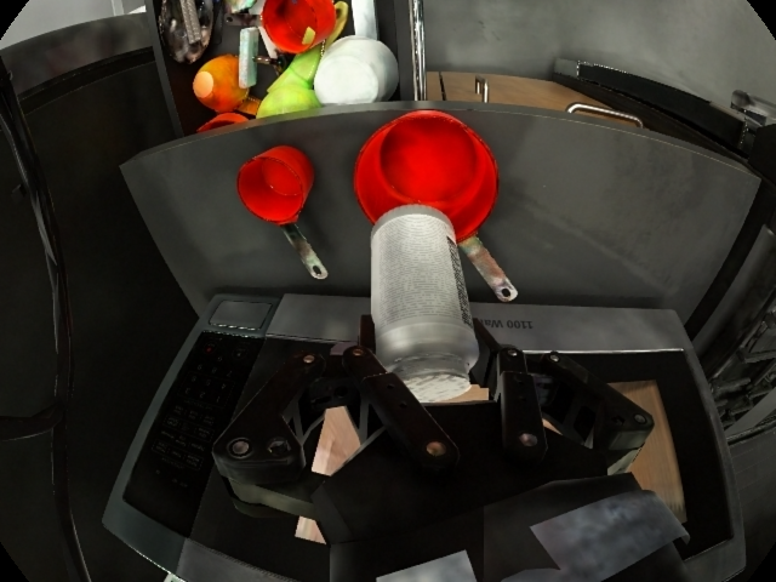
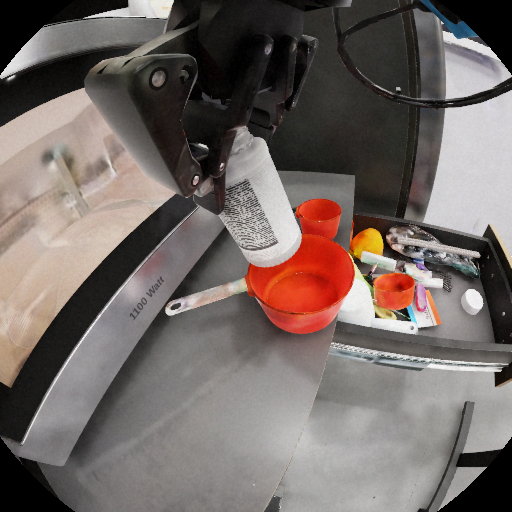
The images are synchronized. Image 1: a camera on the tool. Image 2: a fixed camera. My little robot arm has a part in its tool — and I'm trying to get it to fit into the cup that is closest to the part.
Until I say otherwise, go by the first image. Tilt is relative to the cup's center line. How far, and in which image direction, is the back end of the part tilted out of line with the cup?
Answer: 9° to the right
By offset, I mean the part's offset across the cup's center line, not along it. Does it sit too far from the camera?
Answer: Yes.
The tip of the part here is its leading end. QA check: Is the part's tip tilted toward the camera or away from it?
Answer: The tip is tilted 10° toward the camera.
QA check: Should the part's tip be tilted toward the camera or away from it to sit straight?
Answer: The tip should be tilted 10° away from the camera.
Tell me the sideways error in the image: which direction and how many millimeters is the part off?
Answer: Left, 6 mm
